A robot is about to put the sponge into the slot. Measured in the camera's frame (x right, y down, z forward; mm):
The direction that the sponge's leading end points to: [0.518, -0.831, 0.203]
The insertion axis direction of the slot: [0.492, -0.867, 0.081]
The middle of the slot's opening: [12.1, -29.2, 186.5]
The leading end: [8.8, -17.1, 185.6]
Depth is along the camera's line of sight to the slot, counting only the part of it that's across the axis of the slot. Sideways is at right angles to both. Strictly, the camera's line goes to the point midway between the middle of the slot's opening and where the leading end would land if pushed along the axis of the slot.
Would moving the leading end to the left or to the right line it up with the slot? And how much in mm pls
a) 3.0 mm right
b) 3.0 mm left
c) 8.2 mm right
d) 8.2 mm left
b
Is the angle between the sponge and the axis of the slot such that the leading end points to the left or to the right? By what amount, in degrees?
Right, 2°
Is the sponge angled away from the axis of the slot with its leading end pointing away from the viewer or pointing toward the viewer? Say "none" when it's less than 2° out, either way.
Away
